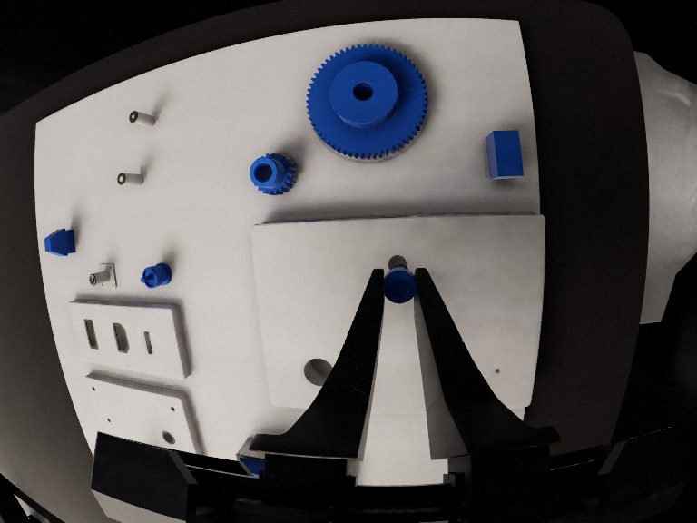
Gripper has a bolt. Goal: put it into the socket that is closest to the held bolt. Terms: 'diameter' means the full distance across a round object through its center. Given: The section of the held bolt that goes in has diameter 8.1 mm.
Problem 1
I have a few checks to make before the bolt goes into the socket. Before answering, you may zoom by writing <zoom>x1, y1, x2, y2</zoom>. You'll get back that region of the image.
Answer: <zoom>350, 210, 450, 310</zoom>
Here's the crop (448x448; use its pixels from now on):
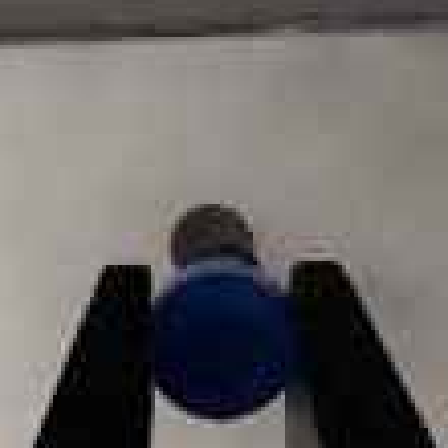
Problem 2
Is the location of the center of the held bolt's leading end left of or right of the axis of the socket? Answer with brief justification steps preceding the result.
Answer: Leading end at (226, 285), socket at (212, 245)
Gap along the axis ≈ 13.2 mm
Pushed straight in, it lands at (228, 262)
Its miss has a component of 16.1 px right
Scale that way ≈ 9.23 px/mm
Offset = 16.1 / 9.23 = 1.7 mm
=> Right
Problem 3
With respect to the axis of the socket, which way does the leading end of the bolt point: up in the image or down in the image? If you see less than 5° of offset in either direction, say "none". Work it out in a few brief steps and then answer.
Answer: Leading end at (226, 285)
20 mm back along its center line: (222, 328)
If it were straight, that would be at (221, 326)
The difference has a component of 1.1 px down in the image
At about 11.15 px/mm, that's 1.1 / 11.15 = 0.1 mm
Its back end leans asin(0.1 / 20) = 0° that way
=> none
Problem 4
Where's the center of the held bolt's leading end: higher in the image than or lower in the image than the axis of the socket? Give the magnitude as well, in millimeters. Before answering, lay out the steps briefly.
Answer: Leading end at (226, 285), socket at (212, 245)
Gap along the axis ≈ 13.2 mm
Pushed straight in, it lands at (228, 262)
Its miss has a component of 17.1 px down in the image
Scale that way ≈ 9.14 px/mm
Offset = 17.1 / 9.14 = 1.9 mm
=> Lower, 1.9 mm
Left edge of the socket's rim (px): (171, 244)
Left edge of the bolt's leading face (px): (184, 284)
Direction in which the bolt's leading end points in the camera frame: [0.16, -0.16, 0.97]
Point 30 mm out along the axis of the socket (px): (203, 298)
